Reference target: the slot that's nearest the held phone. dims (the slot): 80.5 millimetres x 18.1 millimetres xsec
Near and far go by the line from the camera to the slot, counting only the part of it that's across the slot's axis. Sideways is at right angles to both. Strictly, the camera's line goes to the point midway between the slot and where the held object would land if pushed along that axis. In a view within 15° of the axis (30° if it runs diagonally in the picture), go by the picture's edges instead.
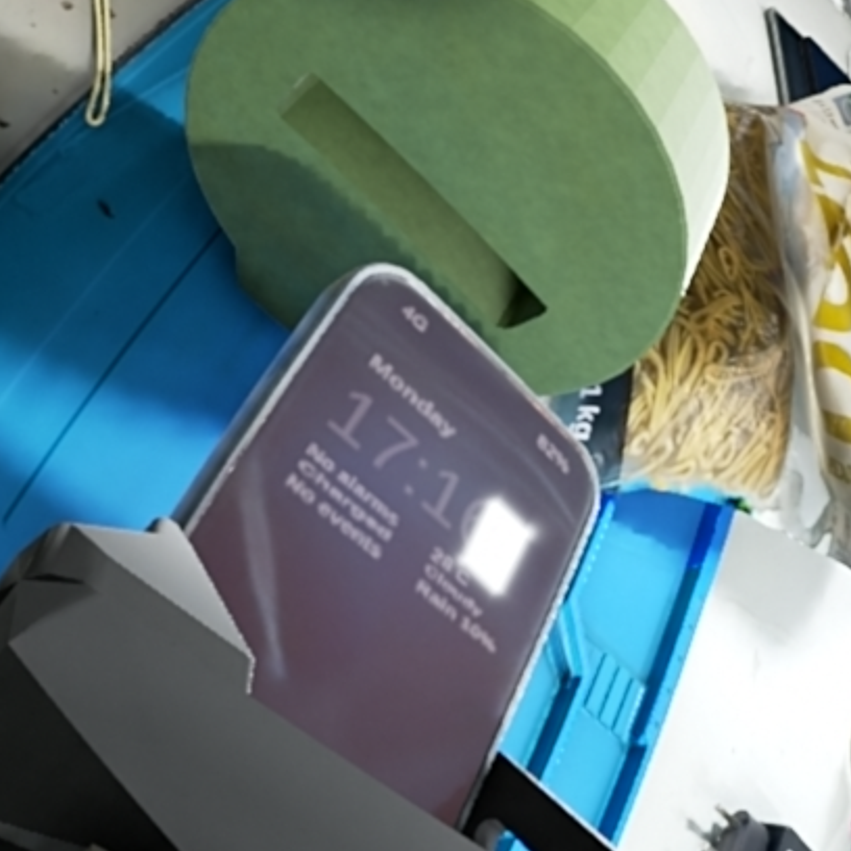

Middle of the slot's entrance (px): (414, 207)
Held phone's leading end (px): (488, 369)
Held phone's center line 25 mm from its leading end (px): (441, 455)
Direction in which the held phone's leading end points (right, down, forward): [0.42, -0.84, 0.35]
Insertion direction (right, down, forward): [0.44, -0.83, 0.34]
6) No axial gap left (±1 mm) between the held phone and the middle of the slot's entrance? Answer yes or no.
No
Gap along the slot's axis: 32.7 mm
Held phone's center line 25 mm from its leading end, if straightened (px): (439, 454)
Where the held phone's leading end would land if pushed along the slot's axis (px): (542, 276)
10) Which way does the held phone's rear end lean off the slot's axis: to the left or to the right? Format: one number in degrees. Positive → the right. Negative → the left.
1
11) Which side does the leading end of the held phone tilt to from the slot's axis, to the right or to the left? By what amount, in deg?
1 deg left
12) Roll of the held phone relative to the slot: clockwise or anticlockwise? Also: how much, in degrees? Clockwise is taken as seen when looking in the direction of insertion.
0 deg
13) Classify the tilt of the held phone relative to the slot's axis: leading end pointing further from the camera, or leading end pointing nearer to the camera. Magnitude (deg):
1 deg further
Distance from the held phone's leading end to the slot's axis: 34.1 mm
